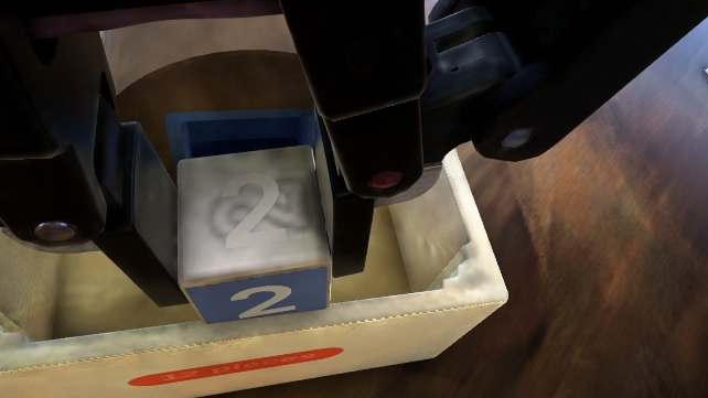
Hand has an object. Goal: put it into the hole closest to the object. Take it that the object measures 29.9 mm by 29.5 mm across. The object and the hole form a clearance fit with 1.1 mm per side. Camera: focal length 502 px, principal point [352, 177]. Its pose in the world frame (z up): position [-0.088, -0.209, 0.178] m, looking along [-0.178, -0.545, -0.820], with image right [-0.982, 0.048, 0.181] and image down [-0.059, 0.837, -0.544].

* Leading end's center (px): [252, 184]
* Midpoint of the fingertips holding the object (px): [260, 248]
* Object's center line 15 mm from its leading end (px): [257, 239]
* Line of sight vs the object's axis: 58 degrees
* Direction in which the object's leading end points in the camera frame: [-0.19, -0.83, 0.52]
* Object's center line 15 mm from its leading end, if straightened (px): [258, 239]
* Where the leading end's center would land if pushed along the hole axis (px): [249, 152]
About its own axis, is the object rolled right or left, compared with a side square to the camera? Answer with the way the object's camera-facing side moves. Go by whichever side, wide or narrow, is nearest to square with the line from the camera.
Left
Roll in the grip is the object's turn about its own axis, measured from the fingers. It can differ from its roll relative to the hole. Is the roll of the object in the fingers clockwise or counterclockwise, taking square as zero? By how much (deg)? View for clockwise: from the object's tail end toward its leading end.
Clockwise, 2 degrees
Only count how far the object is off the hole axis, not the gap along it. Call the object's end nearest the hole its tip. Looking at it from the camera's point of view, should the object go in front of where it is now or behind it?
behind
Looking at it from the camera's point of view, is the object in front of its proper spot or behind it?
front
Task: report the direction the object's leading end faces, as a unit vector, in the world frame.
[0.14, -0.99, -0.01]
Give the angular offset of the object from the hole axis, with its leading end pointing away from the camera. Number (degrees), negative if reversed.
1
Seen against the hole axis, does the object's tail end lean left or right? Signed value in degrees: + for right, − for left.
-1
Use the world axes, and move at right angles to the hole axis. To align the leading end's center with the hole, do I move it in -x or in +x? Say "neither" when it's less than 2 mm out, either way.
neither
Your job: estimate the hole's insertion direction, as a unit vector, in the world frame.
[0.15, -0.99, 0.00]
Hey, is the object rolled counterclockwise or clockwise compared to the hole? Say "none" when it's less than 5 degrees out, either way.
Counterclockwise
